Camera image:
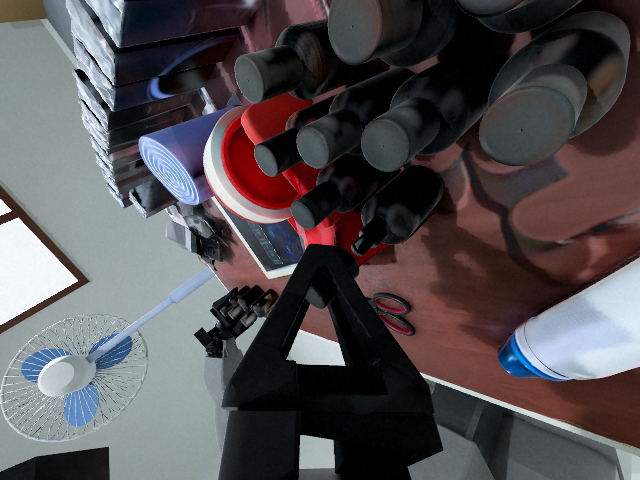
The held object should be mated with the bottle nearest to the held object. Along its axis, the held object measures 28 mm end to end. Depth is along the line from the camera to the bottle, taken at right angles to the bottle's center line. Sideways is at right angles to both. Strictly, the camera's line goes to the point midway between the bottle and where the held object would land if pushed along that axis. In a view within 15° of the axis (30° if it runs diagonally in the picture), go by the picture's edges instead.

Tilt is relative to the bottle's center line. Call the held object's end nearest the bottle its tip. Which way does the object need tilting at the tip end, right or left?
Left
